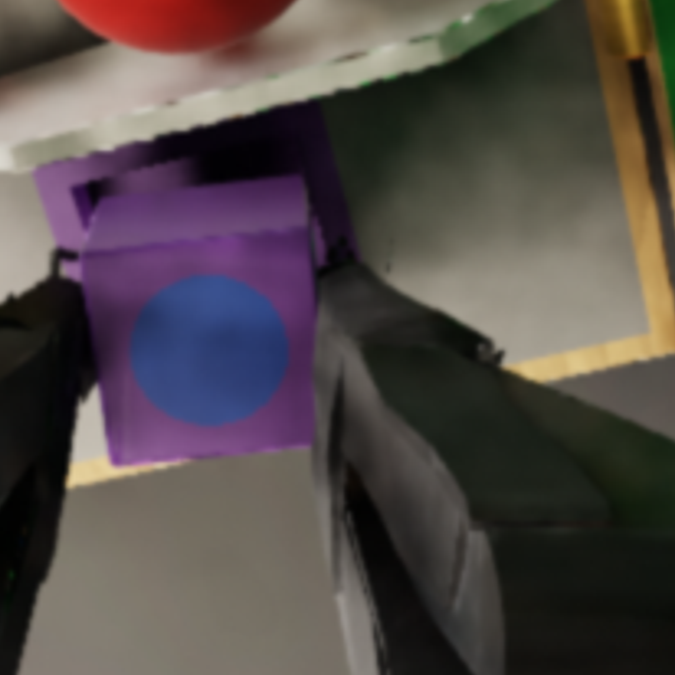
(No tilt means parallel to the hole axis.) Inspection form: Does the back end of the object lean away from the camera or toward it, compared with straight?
The back end leans 8° toward the camera.

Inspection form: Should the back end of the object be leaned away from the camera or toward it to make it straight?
The back end should be leaned 8° away from the camera.

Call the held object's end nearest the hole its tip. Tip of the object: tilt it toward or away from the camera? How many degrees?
Toward, 8°

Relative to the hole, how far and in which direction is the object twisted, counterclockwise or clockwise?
It's twisted 7° clockwise.

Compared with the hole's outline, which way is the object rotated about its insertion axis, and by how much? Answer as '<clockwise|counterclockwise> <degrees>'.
clockwise 7

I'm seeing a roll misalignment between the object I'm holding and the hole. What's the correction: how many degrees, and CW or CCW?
7° CCW
